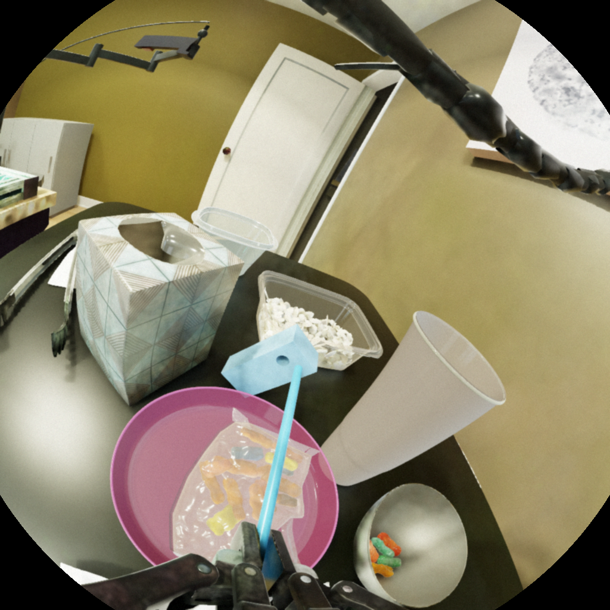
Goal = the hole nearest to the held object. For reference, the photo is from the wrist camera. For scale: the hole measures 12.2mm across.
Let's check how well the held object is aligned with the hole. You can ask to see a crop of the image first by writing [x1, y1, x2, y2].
[250, 320, 350, 420]
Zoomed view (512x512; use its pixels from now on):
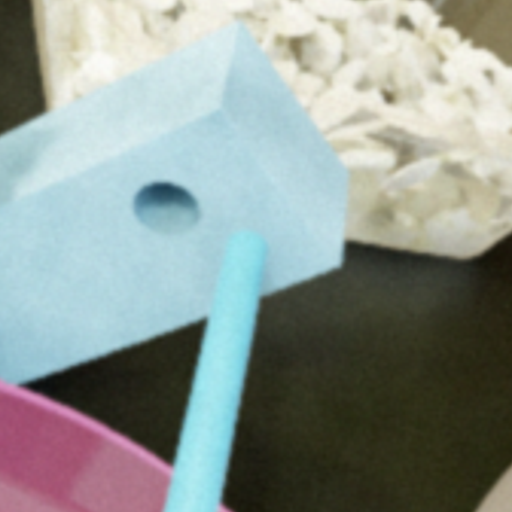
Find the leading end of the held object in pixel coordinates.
(248,243)
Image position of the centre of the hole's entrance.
(166,209)
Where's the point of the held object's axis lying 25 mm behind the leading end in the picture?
(225,352)
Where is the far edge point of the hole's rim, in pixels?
(161,234)
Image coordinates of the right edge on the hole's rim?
(200,216)
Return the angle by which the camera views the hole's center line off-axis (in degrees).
41
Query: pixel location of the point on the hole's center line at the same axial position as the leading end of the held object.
(155,250)
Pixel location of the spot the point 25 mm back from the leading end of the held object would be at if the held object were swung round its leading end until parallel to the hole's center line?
(229,347)
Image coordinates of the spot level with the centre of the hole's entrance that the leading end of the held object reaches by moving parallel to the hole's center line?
(255,200)
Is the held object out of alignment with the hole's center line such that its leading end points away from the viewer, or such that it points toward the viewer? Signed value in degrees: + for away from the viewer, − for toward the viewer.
-3
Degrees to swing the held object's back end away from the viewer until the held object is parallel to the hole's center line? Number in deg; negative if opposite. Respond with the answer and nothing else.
-3
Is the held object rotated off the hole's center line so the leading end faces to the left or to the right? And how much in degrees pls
1° right
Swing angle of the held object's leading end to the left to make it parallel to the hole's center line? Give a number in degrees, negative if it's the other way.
1
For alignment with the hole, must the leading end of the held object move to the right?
no
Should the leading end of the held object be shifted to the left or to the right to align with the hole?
left
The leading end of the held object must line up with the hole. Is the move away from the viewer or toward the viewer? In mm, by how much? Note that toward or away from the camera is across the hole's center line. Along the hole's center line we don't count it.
6.5 mm away
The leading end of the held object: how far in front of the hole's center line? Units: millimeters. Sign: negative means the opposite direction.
6.5
